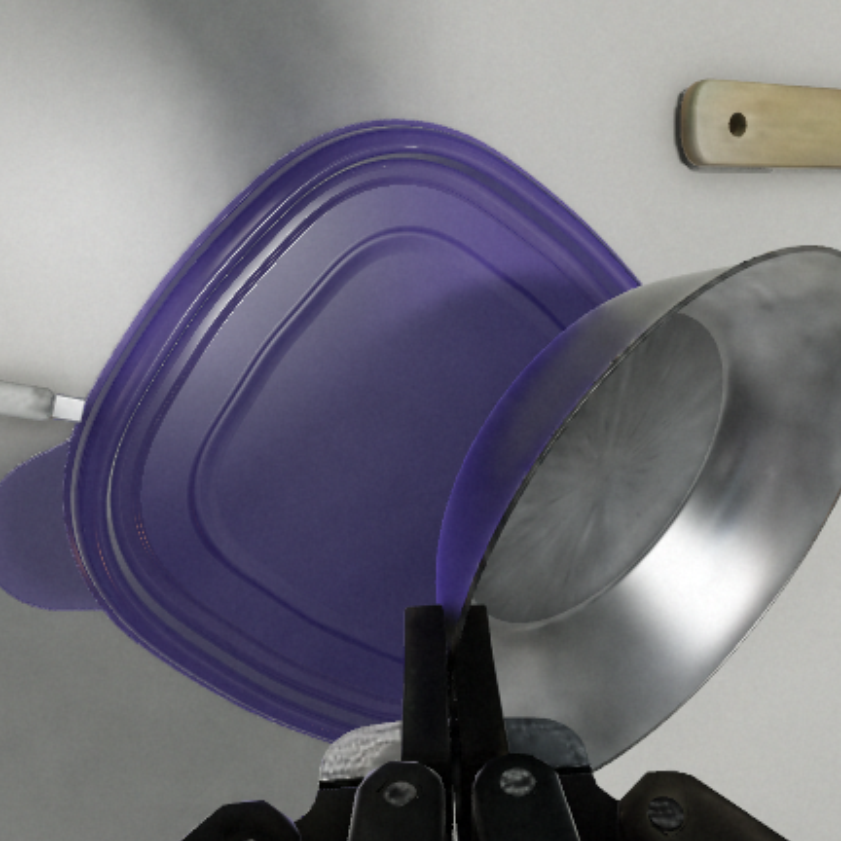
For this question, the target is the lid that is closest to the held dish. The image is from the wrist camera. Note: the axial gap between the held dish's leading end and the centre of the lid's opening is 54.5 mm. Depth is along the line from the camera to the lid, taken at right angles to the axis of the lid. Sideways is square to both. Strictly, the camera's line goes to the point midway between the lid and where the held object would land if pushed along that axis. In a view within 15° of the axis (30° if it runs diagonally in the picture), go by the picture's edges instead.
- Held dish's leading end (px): [600, 471]
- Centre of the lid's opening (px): [440, 463]
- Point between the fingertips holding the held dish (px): [444, 646]
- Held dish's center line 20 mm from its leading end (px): [665, 518]
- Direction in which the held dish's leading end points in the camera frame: [-0.63, -0.45, 0.63]
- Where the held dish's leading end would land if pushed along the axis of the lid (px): [503, 427]

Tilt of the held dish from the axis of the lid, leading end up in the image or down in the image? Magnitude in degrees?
9° up

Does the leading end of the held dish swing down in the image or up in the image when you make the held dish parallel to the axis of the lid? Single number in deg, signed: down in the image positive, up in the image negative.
9

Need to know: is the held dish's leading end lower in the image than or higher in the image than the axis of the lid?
Higher

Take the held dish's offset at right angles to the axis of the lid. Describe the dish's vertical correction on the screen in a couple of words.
Move it down

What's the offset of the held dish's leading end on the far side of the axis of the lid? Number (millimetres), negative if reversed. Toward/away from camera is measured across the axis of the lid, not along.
13

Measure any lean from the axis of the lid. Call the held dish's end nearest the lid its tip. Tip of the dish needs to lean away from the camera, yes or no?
Yes

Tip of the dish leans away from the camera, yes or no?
No
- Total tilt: 27°
